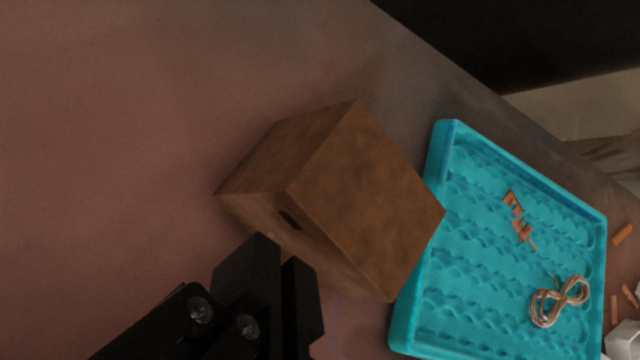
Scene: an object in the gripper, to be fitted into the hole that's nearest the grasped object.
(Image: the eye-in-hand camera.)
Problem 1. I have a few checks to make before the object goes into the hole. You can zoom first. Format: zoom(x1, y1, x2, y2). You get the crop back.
zoom(230, 180, 330, 280)
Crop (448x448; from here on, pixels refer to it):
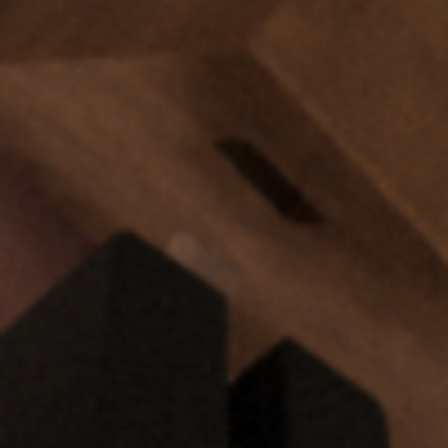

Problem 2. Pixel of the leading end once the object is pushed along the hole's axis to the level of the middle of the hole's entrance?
(277, 165)

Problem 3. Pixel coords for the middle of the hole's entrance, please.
(268, 182)

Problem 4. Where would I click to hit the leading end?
(211, 252)

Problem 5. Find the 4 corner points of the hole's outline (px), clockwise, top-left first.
(208, 140), (249, 140), (329, 224), (287, 222)

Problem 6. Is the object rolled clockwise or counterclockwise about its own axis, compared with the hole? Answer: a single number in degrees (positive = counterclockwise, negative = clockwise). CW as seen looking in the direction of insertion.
10.2

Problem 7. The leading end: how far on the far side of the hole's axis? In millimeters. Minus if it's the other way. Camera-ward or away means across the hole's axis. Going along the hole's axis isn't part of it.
-3.1
